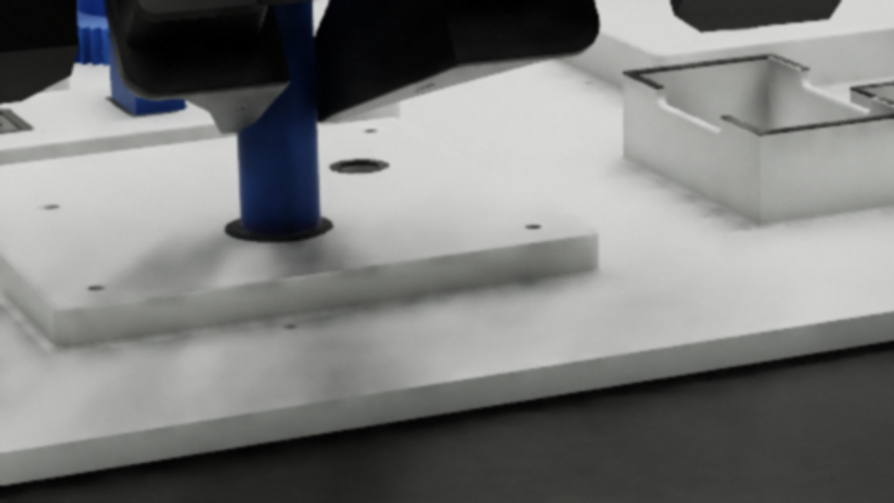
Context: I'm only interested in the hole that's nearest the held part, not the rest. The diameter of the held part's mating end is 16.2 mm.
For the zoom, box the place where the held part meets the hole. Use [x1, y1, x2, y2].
[190, 50, 410, 270]
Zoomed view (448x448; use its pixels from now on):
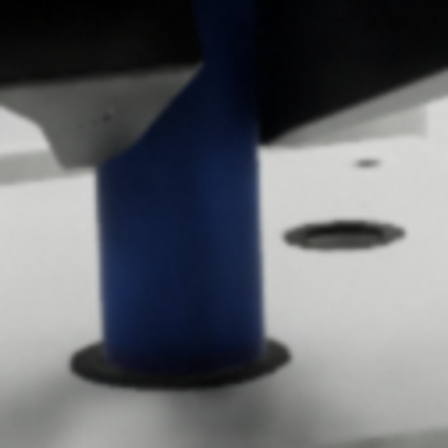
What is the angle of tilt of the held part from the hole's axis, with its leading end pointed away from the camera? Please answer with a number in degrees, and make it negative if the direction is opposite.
0
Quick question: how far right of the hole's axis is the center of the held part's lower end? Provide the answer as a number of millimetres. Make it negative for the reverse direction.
+0.4
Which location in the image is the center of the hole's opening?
(181, 359)
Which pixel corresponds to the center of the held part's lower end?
(184, 356)
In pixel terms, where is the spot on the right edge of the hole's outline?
(268, 355)
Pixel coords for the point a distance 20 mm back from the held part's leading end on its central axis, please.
(175, 160)
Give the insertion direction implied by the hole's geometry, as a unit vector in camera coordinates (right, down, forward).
[0.03, 0.96, 0.28]
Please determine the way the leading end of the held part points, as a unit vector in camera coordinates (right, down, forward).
[0.03, 0.96, 0.28]
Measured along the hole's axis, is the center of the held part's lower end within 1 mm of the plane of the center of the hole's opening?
Yes
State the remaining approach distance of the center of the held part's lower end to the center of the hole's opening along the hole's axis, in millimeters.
0.2 mm
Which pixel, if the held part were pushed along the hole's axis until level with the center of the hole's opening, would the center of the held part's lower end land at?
(184, 358)
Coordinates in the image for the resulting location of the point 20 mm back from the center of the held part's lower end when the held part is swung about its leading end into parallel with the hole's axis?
(175, 160)
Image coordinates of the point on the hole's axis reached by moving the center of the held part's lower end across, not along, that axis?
(181, 357)
